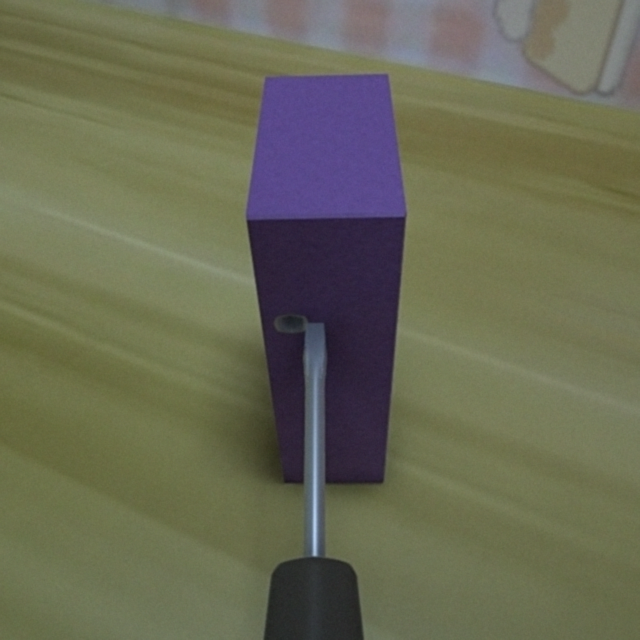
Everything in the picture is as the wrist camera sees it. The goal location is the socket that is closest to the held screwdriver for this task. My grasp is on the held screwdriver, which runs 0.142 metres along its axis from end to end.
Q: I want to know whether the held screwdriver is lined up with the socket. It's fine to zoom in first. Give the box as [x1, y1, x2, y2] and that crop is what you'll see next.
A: [210, 250, 410, 450]
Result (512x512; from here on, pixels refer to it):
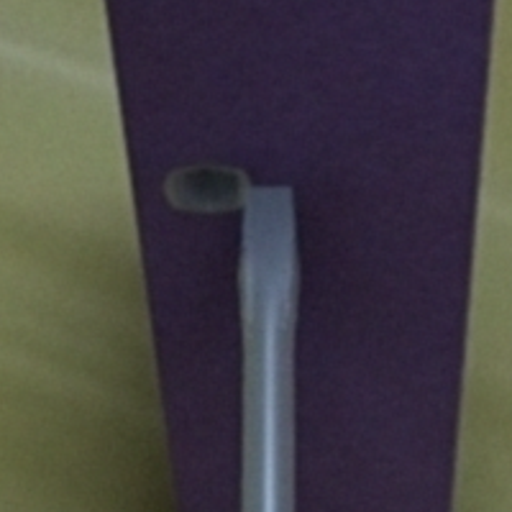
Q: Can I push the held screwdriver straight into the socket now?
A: Not yet. Swing the held screwdriver's tail end 6° toward the camera, pivoting on its leading end. Move the held screwdriver 4.7 mm left and 2.8 mm away from the camera. Then guide it straight in.
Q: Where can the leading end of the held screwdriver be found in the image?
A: (269, 189)
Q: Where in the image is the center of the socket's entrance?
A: (208, 189)
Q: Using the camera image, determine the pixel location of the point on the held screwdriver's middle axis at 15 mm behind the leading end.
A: (268, 361)
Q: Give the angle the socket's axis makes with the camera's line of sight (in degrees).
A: 47
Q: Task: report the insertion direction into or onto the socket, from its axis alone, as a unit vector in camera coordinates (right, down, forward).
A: [0.01, -0.73, 0.68]
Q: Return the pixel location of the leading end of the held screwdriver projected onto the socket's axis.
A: (207, 211)
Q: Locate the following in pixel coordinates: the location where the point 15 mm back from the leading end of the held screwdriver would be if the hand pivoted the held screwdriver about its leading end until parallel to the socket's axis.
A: (266, 348)
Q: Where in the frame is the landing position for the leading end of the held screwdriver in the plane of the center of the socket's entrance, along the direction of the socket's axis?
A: (269, 167)
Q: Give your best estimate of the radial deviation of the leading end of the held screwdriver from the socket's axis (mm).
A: 5.4
